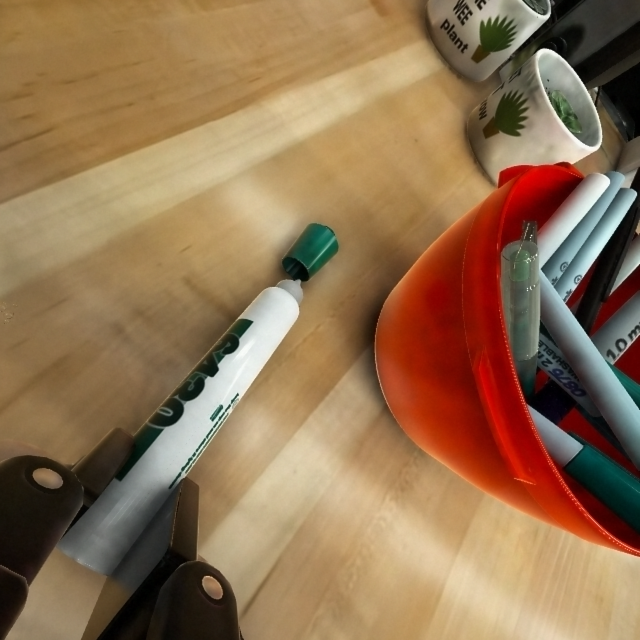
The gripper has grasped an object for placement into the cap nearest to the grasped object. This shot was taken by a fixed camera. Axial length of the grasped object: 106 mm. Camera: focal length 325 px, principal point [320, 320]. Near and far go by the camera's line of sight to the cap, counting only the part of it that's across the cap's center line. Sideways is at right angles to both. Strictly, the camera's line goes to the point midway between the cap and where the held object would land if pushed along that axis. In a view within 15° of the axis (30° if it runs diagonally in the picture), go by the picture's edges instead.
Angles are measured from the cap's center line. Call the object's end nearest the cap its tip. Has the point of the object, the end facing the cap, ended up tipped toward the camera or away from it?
Away from it

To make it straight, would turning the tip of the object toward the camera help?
Yes

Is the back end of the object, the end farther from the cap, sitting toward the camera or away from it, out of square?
Toward the camera

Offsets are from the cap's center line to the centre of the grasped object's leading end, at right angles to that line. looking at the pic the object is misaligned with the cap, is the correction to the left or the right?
to the left

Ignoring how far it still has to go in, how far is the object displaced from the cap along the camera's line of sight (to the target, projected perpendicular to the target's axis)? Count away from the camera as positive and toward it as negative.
-4.7 mm

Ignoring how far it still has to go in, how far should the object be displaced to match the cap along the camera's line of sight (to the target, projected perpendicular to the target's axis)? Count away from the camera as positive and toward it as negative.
+4.7 mm
